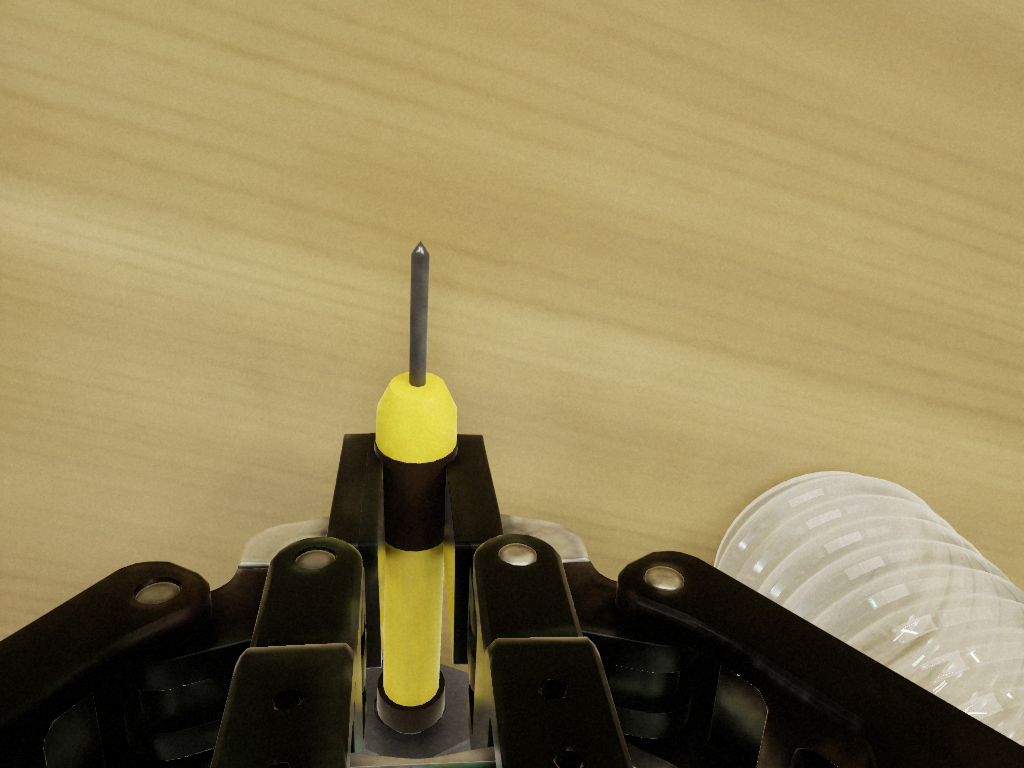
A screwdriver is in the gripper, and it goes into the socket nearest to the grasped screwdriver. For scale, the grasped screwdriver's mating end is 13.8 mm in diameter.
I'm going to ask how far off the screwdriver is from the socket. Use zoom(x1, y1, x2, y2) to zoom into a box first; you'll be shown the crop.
zoom(200, 378, 590, 768)
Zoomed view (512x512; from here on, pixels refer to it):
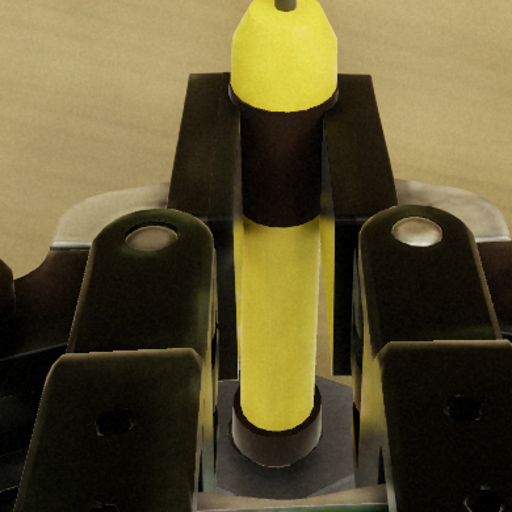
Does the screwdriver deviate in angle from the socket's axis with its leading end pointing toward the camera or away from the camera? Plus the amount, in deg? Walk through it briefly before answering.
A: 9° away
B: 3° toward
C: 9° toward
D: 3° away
Leading end at (276, 440)
50 mm back along its center line: (281, 195)
If it were straight, that would be at (286, 162)
The difference has a component of 29.0 px toward the camera
At about 3.62 px/mm, that's 29.0 / 3.62 = 8.0 mm
Its tail end leans asin(8.0 / 50) = 9° that way, so its leading end points away from the camera
Answer: A
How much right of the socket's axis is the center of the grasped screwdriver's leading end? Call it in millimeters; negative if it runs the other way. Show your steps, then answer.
Leading end at (276, 440), socket at (275, 429)
Gap along the axis ≈ 2.1 mm
Pushed straight in, it lands at (276, 451)
Its miss has a component of 1.5 px right
Scale that way ≈ 6.26 px/mm
Offset = 1.5 / 6.26 = 0.2 mm
Answer: 0.2
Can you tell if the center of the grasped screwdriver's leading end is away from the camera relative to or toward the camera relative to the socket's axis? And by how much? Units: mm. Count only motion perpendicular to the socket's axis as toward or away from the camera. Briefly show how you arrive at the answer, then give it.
Leading end at (276, 440), socket at (275, 429)
Gap along the axis ≈ 2.1 mm
Pushed straight in, it lands at (276, 451)
Its miss has a component of 22.1 px toward the camera
Scale that way ≈ 4.44 px/mm
Offset = 22.1 / 4.44 = 5.0 mm
Answer: Toward, 5.0 mm
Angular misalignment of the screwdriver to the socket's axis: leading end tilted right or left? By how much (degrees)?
Right, 1°
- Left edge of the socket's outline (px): (227, 429)
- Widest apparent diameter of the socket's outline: 95 px
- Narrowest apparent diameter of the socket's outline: 66 px
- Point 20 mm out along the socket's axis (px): (279, 327)
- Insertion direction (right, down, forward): [-0.07, 0.93, 0.36]
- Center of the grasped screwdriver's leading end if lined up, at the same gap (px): (275, 418)
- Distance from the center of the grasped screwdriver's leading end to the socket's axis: 5.0 mm
